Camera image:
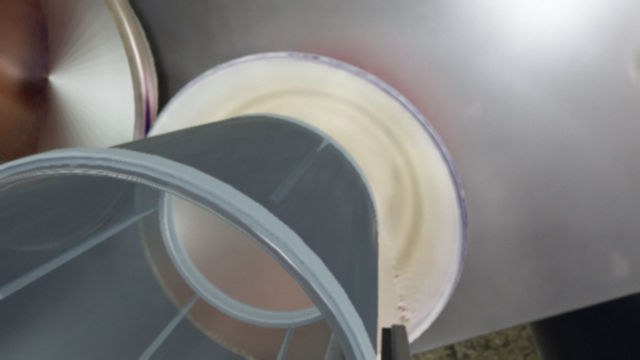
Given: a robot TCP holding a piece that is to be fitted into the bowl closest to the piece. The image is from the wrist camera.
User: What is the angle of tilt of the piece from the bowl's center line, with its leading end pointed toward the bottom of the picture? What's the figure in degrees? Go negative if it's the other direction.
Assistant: 0
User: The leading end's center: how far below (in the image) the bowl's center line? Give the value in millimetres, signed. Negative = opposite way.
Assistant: -5.9
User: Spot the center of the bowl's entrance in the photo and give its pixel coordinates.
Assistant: [288, 230]
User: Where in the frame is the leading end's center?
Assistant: [269, 221]
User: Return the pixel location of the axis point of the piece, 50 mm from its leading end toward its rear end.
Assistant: [238, 260]
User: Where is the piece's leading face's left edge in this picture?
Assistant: [168, 213]
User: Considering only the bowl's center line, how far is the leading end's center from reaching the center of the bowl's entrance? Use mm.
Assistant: 3.5 mm
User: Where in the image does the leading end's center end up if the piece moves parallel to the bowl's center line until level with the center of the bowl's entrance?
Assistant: [271, 219]
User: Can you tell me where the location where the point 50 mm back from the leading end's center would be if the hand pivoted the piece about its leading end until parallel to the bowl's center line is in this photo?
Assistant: [238, 261]
